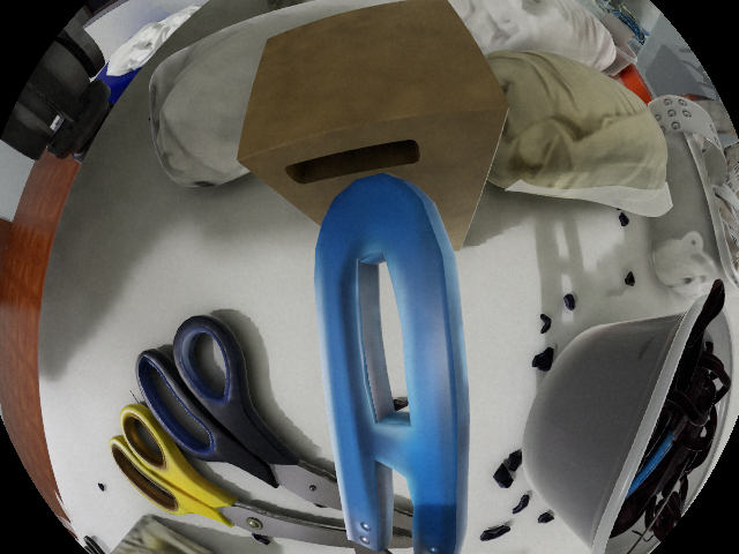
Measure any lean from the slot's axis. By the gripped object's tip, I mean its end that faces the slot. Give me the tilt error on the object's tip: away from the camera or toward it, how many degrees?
Toward the camera, 3°
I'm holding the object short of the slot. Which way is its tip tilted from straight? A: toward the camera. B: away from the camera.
A
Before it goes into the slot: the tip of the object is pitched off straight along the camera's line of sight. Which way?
Toward the lens
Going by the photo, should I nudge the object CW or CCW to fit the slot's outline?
Nudge it 24° CW.
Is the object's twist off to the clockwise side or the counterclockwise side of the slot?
counterclockwise
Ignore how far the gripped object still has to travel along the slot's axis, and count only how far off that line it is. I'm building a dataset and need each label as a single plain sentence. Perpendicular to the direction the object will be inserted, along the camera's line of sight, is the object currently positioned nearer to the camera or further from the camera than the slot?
It is positioned nearer to the camera.
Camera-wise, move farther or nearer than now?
Farther
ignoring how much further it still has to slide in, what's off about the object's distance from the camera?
it's too close
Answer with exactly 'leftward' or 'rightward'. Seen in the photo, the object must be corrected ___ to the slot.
leftward
